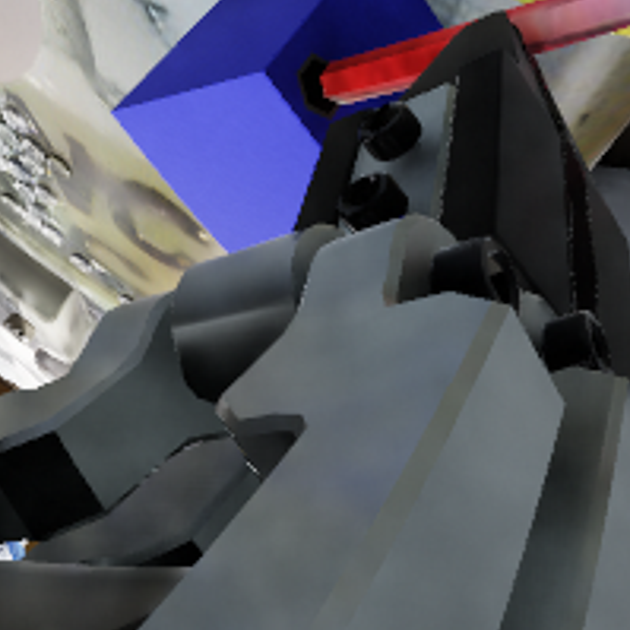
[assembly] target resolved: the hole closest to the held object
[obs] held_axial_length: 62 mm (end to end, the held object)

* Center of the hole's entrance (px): (321, 86)
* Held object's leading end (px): (332, 84)
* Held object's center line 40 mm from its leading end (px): (549, 23)
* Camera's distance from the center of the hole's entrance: 13.2 cm
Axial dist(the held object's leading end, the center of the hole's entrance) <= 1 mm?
Yes
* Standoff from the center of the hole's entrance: 0 mm
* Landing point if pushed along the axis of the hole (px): (331, 84)
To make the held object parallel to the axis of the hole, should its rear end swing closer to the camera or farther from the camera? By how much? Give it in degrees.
Farther, 0.1°
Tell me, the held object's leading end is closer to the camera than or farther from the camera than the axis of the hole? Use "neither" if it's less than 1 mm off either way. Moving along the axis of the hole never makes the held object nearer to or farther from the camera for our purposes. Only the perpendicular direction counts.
Farther
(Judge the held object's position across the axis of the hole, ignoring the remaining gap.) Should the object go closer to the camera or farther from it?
Closer
